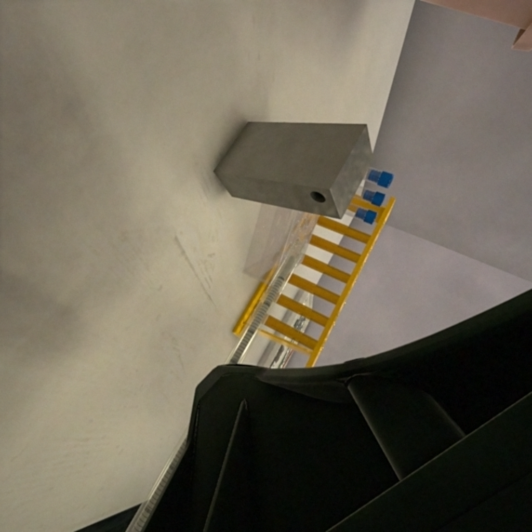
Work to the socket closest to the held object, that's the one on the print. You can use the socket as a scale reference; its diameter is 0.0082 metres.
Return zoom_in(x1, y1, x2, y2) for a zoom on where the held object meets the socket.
zoom_in(220, 170, 380, 330)
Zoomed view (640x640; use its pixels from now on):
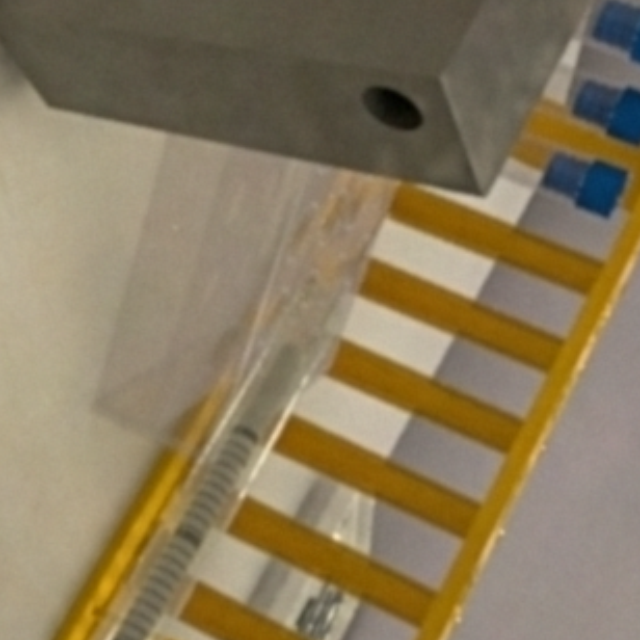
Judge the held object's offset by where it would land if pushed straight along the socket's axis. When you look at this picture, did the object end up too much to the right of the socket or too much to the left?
right
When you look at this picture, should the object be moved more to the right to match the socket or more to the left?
left
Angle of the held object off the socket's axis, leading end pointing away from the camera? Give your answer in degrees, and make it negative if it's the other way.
7
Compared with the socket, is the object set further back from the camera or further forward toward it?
Further forward
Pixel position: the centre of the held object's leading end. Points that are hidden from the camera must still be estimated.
(326, 294)
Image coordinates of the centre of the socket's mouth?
(392, 108)
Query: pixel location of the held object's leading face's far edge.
(319, 305)
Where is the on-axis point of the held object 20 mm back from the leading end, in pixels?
(242, 441)
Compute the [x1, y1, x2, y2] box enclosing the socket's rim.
[361, 86, 423, 131]
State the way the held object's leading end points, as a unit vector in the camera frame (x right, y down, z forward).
[0.48, -0.79, 0.38]
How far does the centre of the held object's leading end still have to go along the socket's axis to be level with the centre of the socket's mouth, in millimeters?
27.9 mm
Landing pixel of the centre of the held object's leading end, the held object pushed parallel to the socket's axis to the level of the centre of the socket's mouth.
(435, 99)
